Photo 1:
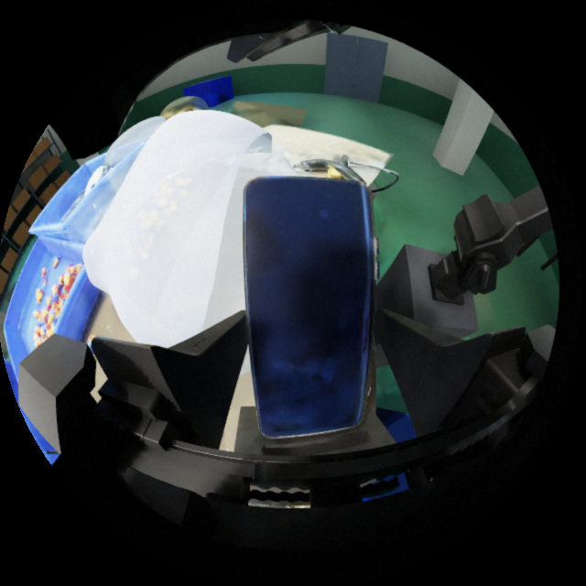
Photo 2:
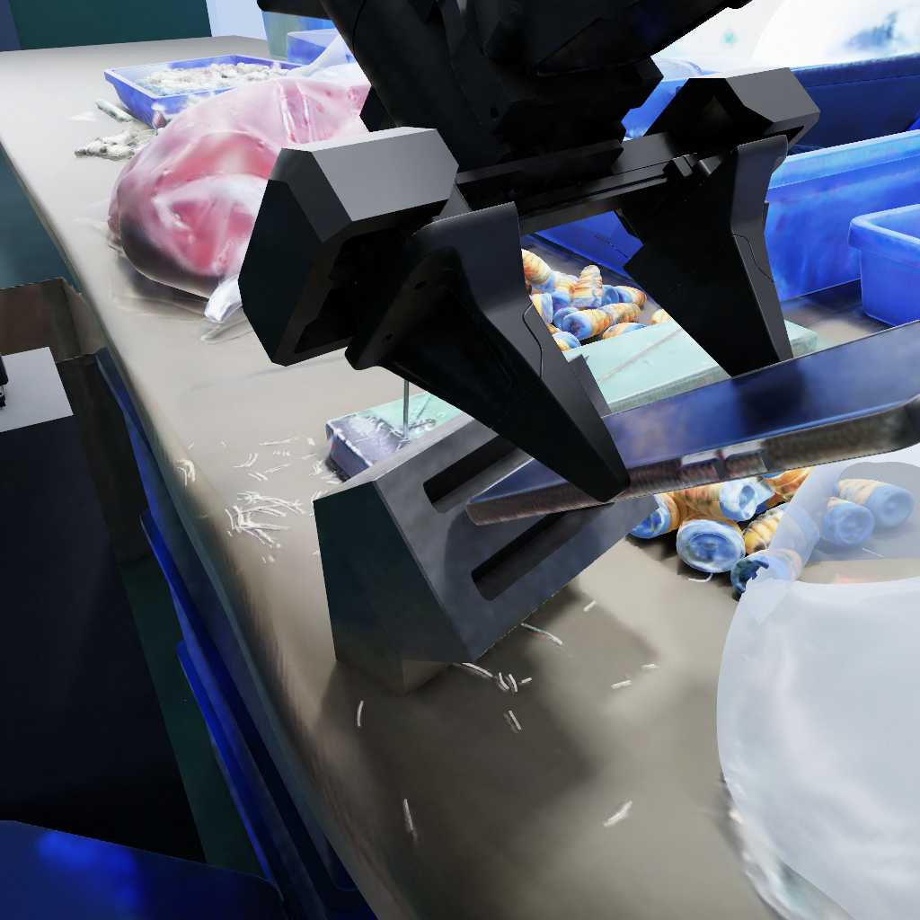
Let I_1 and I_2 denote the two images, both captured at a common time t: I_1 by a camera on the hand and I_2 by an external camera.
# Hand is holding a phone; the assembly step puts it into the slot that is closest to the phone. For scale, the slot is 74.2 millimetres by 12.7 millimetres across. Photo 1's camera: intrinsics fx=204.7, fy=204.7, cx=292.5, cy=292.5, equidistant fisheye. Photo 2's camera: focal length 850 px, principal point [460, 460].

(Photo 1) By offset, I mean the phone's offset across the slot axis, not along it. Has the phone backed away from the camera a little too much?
Yes
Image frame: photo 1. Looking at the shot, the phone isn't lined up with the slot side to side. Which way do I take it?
Right
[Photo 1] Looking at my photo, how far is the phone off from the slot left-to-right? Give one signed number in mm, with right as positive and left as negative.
-3.8 mm
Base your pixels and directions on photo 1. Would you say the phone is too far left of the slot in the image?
Yes
